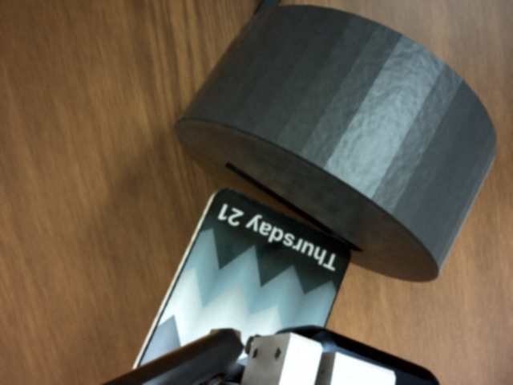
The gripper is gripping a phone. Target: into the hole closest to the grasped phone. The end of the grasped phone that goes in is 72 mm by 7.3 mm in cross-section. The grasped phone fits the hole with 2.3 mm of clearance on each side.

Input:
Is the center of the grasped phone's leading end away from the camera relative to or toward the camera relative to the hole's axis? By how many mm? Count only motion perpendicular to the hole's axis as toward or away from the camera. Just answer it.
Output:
toward, 3.0 mm
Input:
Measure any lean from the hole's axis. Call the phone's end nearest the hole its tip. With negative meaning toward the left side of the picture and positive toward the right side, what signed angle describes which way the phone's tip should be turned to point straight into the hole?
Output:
+8°
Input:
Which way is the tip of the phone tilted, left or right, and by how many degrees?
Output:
Left, 8 degrees
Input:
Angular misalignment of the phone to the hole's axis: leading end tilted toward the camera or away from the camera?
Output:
toward
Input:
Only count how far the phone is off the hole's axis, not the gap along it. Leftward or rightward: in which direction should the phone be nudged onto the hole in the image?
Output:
Rightward
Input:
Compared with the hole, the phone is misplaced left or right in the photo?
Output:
Left
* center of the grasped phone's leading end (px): x=288, y=215
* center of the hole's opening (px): x=294, y=208
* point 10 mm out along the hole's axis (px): x=283, y=226
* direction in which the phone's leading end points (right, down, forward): [0.39, -0.90, 0.19]
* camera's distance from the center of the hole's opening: 18.9 cm
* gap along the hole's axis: 4.7 mm
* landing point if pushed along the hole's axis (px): x=293, y=206
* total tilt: 8°
